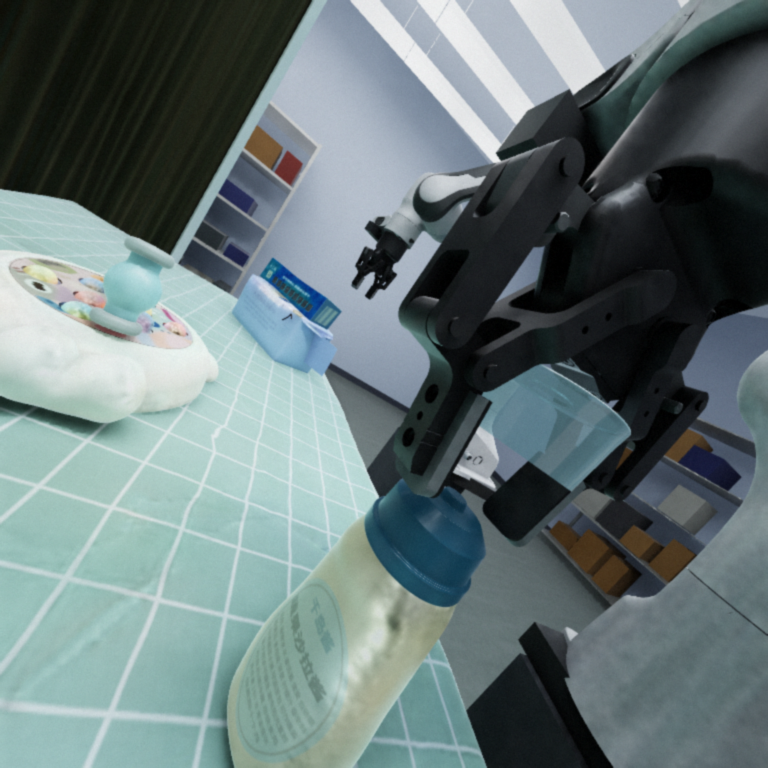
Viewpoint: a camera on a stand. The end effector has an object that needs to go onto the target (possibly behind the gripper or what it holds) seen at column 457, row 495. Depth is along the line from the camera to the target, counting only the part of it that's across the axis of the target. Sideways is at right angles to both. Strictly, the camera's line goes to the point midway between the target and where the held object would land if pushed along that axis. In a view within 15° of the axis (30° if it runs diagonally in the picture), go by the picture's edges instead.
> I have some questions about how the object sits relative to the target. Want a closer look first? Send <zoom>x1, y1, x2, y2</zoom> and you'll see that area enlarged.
<zoom>420, 380, 620, 580</zoom>
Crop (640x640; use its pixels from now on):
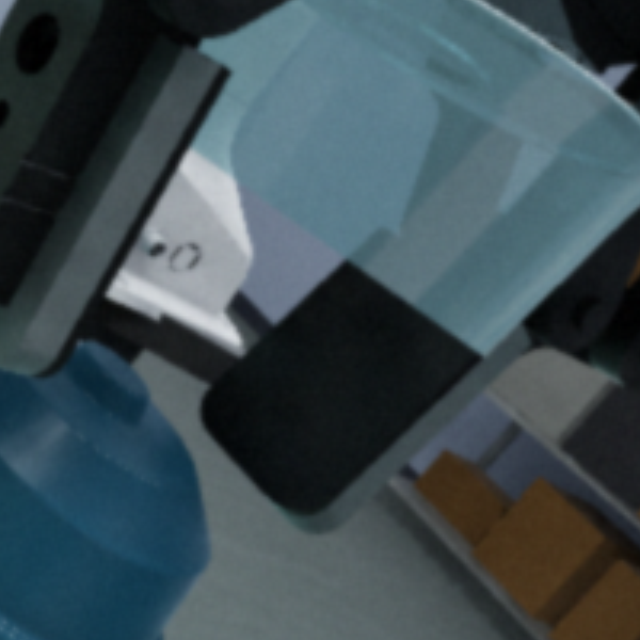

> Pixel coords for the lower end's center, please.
[286, 217]

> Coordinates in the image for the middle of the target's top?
[119, 368]

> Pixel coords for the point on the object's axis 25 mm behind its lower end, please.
[417, 42]

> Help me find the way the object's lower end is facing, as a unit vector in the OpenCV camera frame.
[-0.58, 0.81, 0.06]

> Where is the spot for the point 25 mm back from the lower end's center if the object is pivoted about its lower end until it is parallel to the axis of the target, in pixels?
[427, 45]

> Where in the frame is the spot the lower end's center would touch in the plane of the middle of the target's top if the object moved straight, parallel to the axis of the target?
[139, 397]

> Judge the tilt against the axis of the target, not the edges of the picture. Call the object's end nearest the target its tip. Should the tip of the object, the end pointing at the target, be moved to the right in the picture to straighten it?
No

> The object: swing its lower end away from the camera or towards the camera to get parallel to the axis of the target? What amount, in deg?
away, 5.0°

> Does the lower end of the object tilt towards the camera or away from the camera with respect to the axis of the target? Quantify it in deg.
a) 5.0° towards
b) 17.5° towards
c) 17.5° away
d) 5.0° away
a

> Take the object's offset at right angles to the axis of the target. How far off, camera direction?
3.5 mm too close to the camera.
